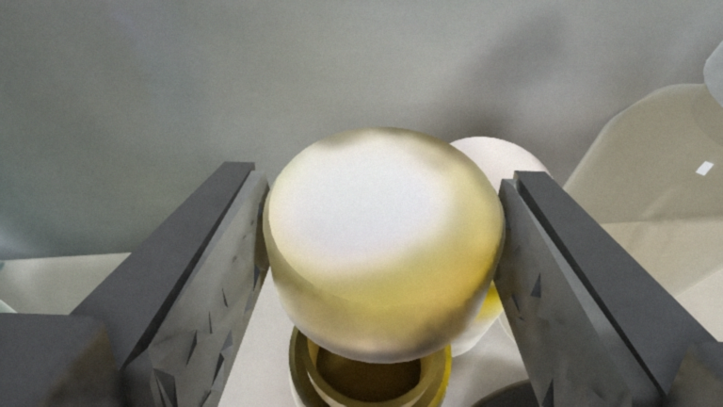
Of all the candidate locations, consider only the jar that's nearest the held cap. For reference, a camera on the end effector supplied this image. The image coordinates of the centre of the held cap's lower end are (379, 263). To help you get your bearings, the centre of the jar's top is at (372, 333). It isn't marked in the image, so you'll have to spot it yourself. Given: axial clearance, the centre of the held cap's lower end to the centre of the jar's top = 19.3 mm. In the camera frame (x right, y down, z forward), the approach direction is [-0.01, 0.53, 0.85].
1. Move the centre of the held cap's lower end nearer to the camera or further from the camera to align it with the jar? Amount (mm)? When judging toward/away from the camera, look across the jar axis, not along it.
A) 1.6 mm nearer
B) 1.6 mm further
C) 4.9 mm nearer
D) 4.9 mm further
C
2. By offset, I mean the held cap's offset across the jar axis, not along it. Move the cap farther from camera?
No
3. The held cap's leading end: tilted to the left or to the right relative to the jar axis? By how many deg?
Right, 1°
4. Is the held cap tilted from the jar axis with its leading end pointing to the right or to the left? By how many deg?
Right, 1°
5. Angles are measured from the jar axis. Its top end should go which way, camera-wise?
Toward the camera.
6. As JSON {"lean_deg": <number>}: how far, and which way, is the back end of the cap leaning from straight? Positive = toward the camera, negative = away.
{"lean_deg": -8}
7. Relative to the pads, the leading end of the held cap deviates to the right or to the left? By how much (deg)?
0°
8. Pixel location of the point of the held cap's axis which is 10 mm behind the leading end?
(382, 222)
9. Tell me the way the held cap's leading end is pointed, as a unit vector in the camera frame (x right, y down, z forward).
[-0.01, 0.64, 0.76]
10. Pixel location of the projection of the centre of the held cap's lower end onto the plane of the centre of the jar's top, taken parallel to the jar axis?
(374, 307)
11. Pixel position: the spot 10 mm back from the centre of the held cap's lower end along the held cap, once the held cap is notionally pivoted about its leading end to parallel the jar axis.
(383, 232)
